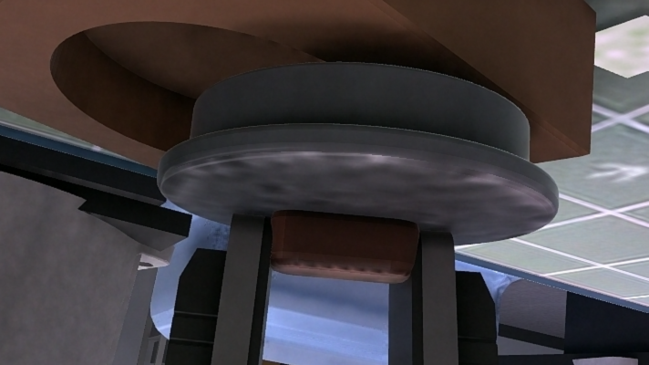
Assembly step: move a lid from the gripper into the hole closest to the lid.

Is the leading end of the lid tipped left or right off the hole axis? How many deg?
left, 4.3°
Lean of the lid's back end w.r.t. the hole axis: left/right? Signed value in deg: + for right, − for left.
4.3
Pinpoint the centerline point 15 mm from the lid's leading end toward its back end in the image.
(351, 221)
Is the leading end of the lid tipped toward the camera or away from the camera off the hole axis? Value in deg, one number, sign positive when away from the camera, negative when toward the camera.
-3.4
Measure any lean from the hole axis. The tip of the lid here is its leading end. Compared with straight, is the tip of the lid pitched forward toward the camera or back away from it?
The tip is pitched forward toward the camera.
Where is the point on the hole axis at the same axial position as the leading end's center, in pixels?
(217, 139)
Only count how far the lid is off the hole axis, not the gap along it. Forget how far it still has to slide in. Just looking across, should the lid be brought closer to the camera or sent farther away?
farther away
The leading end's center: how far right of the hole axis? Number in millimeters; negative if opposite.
22.8
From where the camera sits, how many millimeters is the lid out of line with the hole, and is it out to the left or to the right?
22.8 mm, to the right
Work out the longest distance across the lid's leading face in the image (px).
336 px
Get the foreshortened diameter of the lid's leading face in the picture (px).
111 px
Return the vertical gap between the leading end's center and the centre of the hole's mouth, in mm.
5.2 mm
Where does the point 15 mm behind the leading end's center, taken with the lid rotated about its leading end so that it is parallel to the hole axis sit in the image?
(345, 219)
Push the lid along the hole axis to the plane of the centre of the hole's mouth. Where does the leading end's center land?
(362, 98)
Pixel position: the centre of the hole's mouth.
(223, 112)
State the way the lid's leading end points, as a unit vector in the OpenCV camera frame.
[0.09, -0.97, 0.23]
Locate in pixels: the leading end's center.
(358, 128)
